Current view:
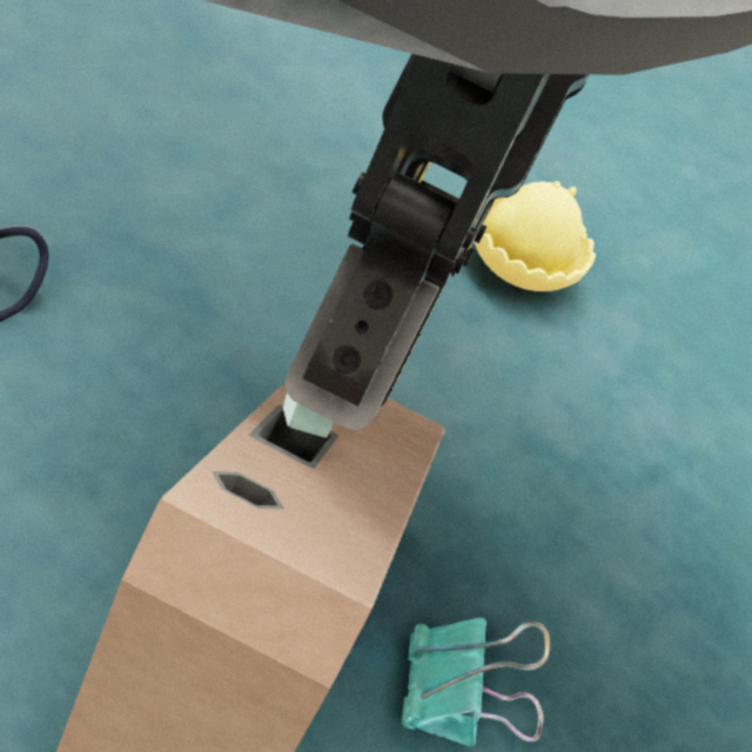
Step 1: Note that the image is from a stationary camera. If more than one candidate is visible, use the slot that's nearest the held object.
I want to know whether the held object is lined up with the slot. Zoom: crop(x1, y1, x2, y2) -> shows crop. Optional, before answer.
crop(240, 380, 360, 500)
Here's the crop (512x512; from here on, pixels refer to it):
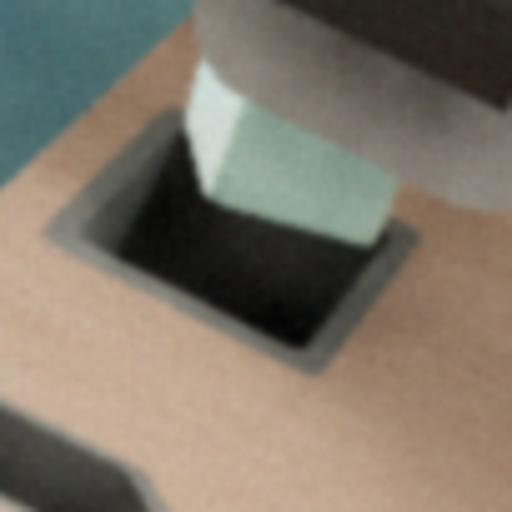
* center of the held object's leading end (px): x=277, y=180
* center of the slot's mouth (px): x=239, y=234
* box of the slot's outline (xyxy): [72, 125, 393, 353]
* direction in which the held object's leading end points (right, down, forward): [-0.30, 0.95, 0.14]
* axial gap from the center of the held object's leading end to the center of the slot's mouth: 0.4 cm
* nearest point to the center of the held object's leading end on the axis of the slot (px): x=269, y=175

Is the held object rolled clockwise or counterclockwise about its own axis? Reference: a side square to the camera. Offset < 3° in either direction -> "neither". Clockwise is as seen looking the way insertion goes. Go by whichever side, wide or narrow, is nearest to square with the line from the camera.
counterclockwise

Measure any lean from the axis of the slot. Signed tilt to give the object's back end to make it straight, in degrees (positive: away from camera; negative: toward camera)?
-4°

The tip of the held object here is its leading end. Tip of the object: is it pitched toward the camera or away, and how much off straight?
Toward, 4°

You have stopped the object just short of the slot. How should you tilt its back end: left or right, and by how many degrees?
Right, 9°

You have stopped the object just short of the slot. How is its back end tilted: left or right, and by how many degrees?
Left, 9°

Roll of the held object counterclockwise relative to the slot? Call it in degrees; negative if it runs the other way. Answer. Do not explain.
+13
